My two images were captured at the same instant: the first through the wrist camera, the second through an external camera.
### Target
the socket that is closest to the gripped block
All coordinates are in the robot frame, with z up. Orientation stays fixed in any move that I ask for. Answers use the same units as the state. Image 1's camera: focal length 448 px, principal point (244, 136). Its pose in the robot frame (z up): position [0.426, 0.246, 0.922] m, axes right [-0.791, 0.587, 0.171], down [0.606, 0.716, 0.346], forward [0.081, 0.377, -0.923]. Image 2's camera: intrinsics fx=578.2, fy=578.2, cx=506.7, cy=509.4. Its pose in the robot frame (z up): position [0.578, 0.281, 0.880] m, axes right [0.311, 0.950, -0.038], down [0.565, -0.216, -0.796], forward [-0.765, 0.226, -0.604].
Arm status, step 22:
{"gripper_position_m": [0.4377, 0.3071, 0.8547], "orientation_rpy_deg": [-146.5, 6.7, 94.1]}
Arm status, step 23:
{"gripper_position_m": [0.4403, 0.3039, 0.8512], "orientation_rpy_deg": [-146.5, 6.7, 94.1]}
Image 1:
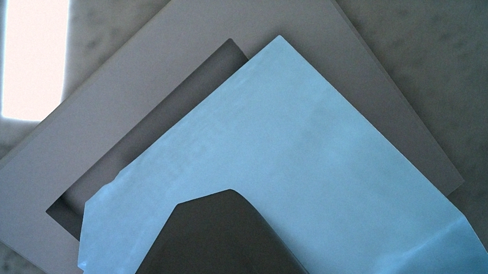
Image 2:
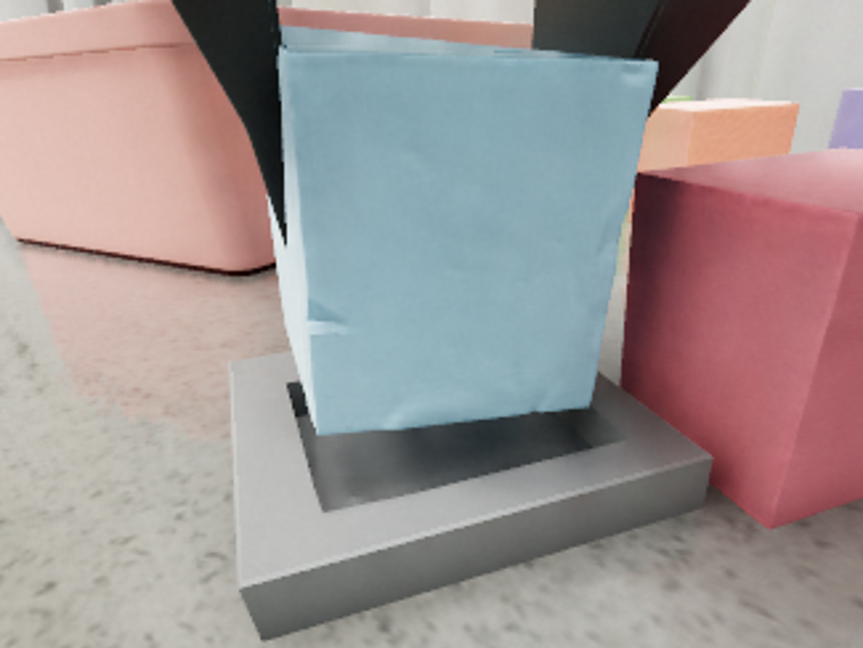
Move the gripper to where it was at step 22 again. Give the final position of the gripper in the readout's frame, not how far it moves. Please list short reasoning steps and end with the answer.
Now at [0.4403, 0.3039, 0.8512]
Move by [-0.0026, 0.0032, 0.0035]
x: 0.4403 - 0.0026 = 0.4377
y: 0.3039 + 0.0032 = 0.3071
z: 0.8512 + 0.0035 = 0.8547
=> [0.4377, 0.3071, 0.8547]
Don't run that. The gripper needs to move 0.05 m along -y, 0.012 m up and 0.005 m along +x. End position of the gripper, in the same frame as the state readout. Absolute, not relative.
[0.4453, 0.2539, 0.8632]
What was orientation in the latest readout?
[-146.5, 6.7, 94.1]
